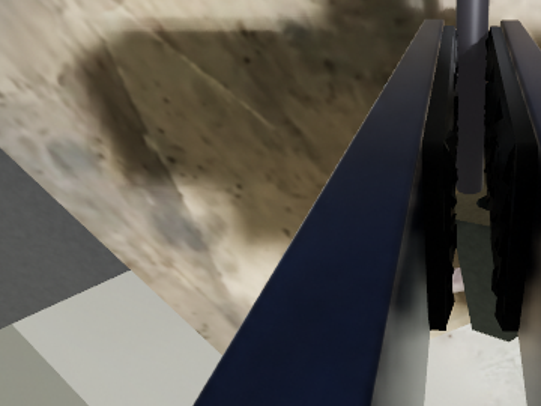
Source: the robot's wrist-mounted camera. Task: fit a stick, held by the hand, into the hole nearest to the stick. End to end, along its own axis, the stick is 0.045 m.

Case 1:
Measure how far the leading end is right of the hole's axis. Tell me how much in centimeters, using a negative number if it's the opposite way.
-0.42
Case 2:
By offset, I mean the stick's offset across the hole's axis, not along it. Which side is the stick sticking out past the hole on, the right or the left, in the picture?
left
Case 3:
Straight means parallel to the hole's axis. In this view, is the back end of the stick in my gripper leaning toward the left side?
No
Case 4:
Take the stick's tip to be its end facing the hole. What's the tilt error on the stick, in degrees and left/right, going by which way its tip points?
8.8° left
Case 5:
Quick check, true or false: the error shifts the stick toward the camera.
True
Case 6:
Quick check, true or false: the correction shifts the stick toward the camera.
False
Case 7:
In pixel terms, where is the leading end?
(469, 187)
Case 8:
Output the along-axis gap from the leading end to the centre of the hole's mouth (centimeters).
0.66
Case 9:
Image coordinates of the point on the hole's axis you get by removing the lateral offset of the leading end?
(486, 176)
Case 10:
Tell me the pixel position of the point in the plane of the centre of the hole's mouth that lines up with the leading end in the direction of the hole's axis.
(473, 213)
